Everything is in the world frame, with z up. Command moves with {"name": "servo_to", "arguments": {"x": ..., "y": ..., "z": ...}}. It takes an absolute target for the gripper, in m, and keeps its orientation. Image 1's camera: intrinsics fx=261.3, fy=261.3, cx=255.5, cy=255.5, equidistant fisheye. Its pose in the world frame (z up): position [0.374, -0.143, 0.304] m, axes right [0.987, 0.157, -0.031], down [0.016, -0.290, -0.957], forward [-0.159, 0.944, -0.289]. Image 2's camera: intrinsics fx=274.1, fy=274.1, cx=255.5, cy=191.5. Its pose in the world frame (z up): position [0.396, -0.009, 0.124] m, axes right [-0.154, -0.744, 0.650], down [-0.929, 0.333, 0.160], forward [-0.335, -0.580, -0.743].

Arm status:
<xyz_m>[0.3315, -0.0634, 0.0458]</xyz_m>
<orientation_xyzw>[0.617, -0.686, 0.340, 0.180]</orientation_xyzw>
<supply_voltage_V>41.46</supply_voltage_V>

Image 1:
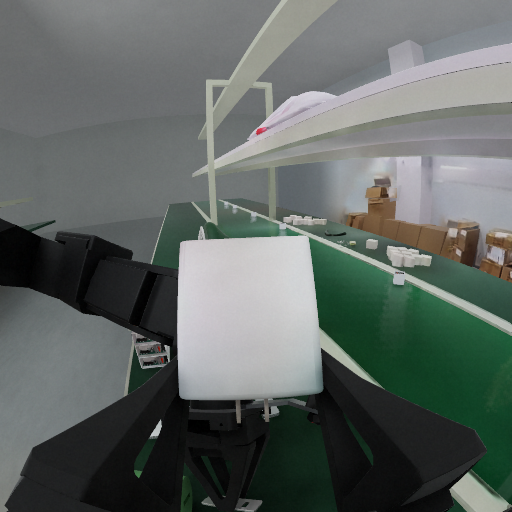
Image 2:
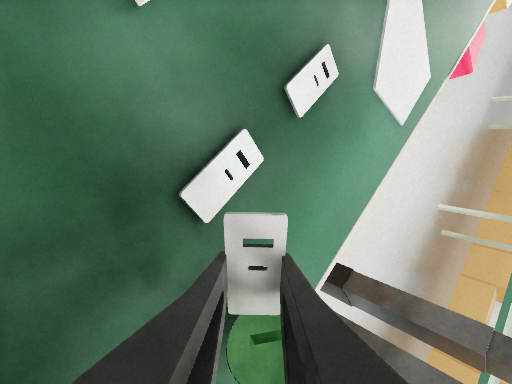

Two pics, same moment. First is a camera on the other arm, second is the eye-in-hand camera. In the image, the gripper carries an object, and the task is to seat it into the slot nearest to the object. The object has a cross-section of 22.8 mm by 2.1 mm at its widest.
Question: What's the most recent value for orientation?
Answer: [0.617, -0.686, 0.340, 0.180]
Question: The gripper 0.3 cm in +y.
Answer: {"name": "servo_to", "arguments": {"x": 0.3315, "y": -0.0604, "z": 0.0458}}
